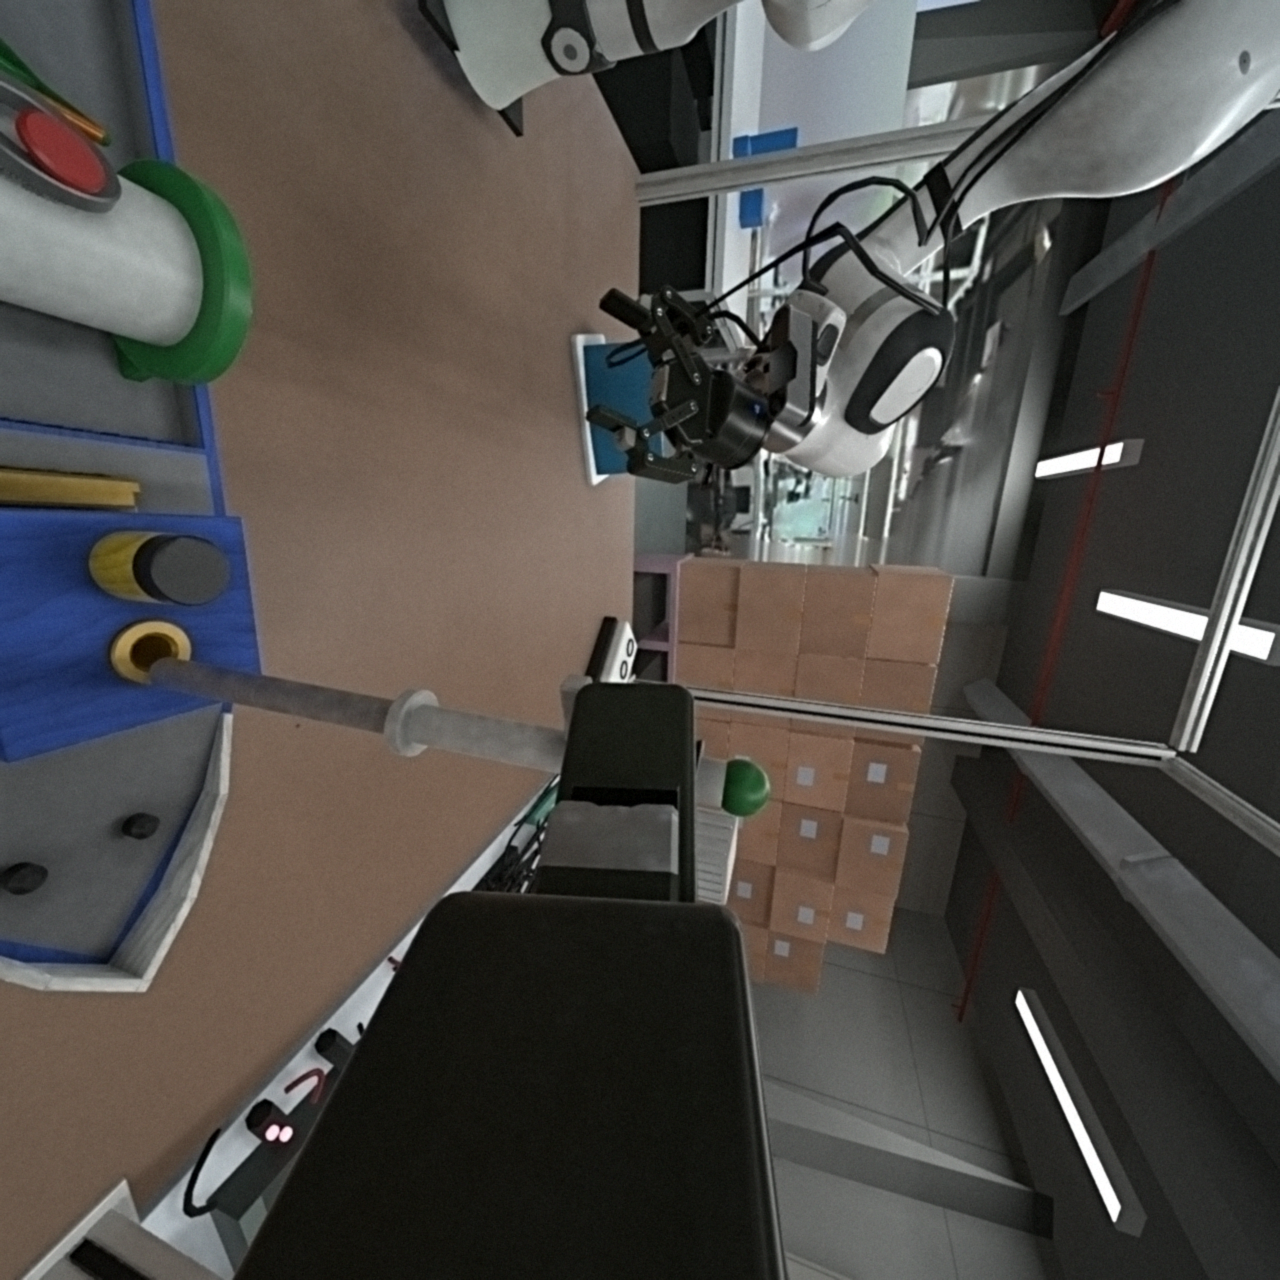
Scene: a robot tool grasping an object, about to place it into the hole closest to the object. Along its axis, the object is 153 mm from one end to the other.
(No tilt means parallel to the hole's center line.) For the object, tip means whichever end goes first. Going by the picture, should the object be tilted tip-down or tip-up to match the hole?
tip-down
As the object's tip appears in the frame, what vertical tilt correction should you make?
Tip tilted down
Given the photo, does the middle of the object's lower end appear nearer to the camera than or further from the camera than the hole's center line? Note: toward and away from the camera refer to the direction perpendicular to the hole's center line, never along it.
further
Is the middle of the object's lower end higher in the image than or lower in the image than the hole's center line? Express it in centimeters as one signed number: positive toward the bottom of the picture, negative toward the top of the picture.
0.45
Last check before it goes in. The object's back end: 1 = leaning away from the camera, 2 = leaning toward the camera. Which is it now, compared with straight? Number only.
1
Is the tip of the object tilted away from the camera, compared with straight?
No
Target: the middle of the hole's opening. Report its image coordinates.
(155, 652)
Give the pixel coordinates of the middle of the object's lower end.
(161, 671)
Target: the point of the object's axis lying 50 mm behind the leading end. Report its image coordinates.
(324, 704)
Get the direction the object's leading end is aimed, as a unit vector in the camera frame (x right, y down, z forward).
[-0.97, -0.14, 0.21]
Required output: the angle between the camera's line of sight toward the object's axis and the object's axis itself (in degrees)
36°
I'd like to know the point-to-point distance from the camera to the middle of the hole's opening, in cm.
18.0 cm
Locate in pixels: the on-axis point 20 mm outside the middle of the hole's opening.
(210, 661)
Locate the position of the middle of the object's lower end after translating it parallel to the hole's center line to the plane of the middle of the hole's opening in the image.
(155, 670)
